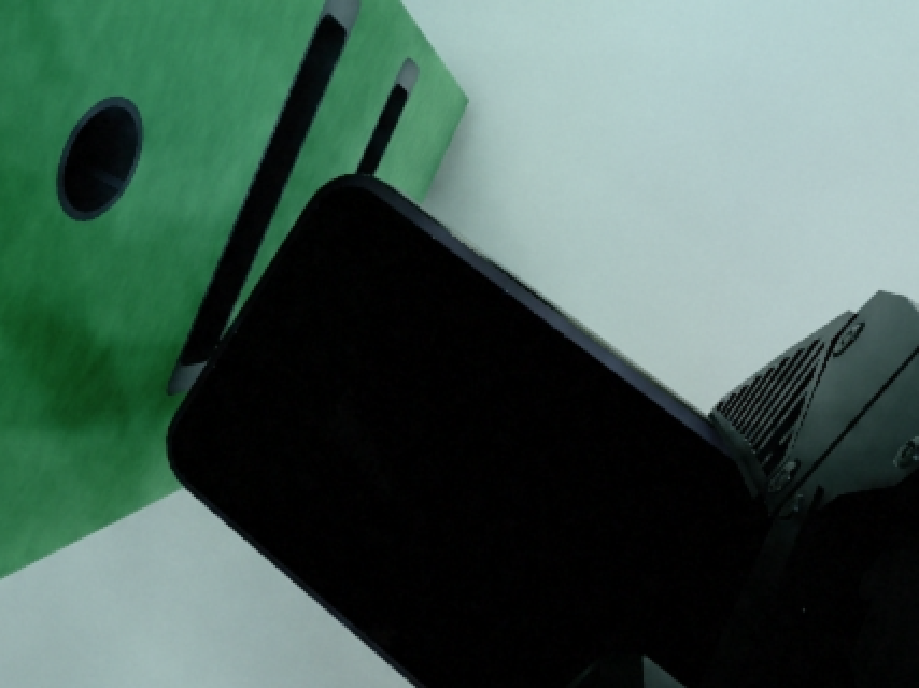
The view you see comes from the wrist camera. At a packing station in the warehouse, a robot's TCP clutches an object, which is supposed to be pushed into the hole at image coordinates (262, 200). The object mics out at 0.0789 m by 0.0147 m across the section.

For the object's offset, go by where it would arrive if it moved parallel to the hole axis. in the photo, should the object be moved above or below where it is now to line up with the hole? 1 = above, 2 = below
1
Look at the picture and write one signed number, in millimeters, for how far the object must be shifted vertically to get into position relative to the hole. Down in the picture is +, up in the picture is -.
-23 mm
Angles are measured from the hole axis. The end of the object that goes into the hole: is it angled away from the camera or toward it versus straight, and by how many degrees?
Away from the camera, 6°
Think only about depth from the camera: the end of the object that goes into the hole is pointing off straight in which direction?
Away from the camera
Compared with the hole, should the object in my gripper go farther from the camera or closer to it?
It should go farther from the camera.
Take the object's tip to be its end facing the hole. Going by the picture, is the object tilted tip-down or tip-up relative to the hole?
tip-up
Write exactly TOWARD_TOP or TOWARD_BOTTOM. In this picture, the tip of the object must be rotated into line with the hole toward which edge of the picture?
TOWARD_BOTTOM
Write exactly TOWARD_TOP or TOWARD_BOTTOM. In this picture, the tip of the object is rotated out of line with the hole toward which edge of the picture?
TOWARD_TOP
